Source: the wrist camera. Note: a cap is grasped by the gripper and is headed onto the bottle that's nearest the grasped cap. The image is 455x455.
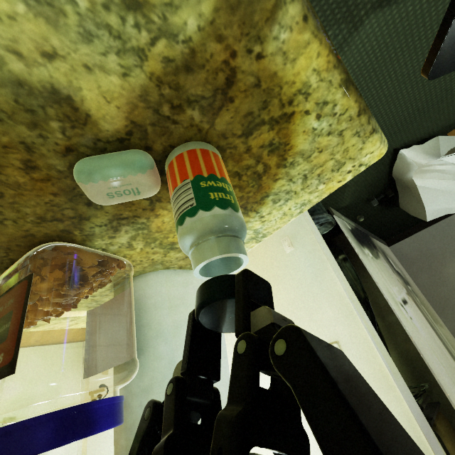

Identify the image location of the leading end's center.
x=229, y=295
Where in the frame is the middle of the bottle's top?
x=221, y=267
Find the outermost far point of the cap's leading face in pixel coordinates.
x=232, y=312
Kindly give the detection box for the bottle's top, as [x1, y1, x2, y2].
[193, 253, 248, 280]
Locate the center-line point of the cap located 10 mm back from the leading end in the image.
x=230, y=309
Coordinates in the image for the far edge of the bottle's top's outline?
x=224, y=277
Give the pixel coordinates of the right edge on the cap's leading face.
x=262, y=290
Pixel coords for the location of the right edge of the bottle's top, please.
x=249, y=259
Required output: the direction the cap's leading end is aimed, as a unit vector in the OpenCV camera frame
[-0.04, -0.64, 0.77]
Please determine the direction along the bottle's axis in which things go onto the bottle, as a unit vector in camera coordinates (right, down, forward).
[-0.26, -0.81, 0.53]
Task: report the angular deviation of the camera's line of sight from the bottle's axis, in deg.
67
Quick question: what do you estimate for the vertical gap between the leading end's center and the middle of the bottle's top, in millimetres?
20.5
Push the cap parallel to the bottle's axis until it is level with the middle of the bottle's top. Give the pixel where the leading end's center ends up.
x=221, y=265
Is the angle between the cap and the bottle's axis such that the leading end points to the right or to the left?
right
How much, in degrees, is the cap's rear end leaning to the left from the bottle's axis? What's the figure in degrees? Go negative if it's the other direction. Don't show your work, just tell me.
10
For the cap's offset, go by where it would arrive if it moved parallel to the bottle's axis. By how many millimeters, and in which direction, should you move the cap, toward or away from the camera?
4.8 mm away from the camera
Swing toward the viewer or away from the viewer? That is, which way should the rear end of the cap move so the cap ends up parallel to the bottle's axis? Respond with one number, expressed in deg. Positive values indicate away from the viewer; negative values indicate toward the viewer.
19
